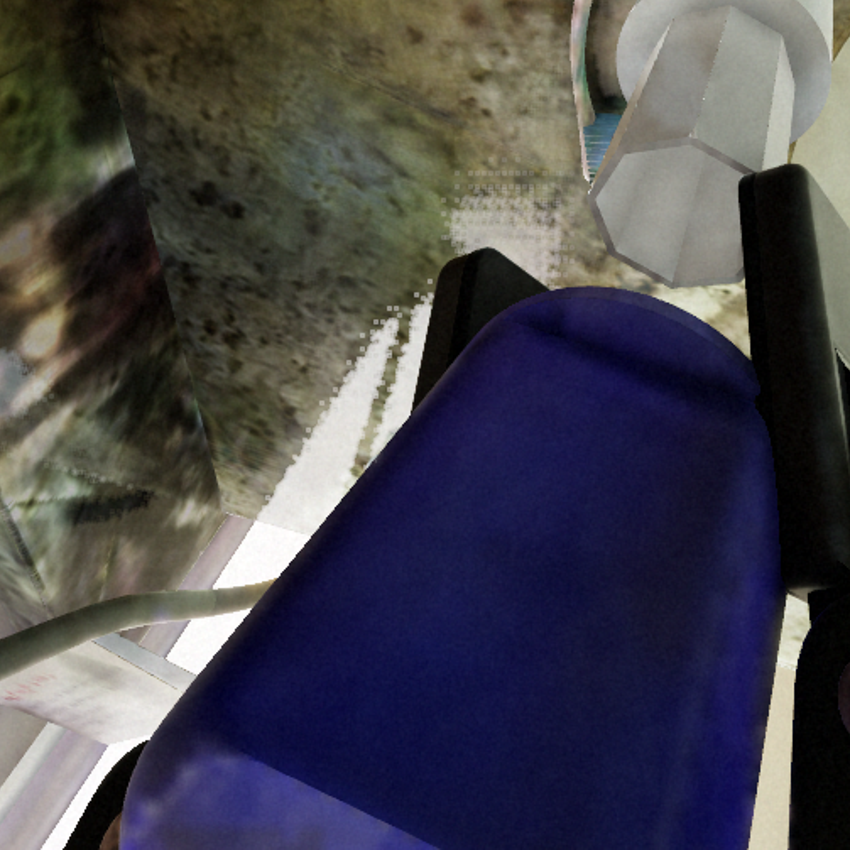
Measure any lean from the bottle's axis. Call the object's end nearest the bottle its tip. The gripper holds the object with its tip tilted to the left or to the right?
The tip is tilted to the right.
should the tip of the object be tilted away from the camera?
no
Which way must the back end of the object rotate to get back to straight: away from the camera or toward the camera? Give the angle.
Away from the camera, 13°
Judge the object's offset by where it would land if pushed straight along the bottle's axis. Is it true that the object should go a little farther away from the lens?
No
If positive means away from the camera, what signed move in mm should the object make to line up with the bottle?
-6.6 mm
